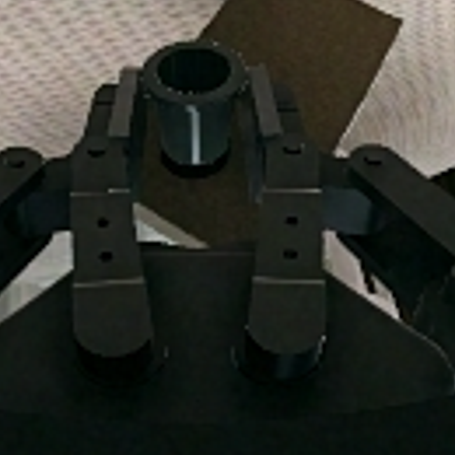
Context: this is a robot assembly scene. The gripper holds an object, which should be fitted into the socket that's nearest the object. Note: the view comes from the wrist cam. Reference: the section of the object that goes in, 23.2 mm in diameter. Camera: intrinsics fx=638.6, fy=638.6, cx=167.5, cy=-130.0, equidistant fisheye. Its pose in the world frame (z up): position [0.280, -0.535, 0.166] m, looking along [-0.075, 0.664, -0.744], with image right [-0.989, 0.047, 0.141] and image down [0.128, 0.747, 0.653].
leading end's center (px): (195, 143)
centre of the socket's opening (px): (194, 145)
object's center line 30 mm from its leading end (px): (193, 70)
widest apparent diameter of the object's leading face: 66 px
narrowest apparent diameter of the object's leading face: 46 px
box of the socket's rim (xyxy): [156, 112, 231, 179]
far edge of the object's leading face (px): (196, 121)
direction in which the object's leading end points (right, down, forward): [0.04, 0.93, 0.36]
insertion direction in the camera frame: [0.03, 0.75, 0.66]
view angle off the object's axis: 44 deg

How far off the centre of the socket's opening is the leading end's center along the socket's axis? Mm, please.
Unclear at this size: probably 8 to 31 mm. A closer look would help.
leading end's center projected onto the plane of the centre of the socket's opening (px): (194, 160)

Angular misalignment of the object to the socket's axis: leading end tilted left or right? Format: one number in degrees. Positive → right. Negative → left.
2

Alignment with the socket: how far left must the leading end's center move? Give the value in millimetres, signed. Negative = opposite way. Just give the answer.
0

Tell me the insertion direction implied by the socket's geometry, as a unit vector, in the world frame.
[0.02, 1.00, 0.00]

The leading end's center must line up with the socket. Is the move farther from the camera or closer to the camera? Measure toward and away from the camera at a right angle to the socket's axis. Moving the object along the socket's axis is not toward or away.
farther

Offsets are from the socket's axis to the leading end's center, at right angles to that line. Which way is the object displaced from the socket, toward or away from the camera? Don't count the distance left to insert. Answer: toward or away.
toward

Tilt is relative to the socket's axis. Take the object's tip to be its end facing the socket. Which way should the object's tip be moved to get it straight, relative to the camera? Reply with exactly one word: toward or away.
away

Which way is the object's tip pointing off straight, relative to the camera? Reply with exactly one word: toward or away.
toward

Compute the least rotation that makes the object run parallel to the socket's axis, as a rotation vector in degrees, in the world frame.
[-20, 0, 2]

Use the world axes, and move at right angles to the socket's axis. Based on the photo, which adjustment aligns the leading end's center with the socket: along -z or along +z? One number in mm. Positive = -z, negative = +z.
6

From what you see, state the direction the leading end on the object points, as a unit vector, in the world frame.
[0.05, 0.94, 0.35]
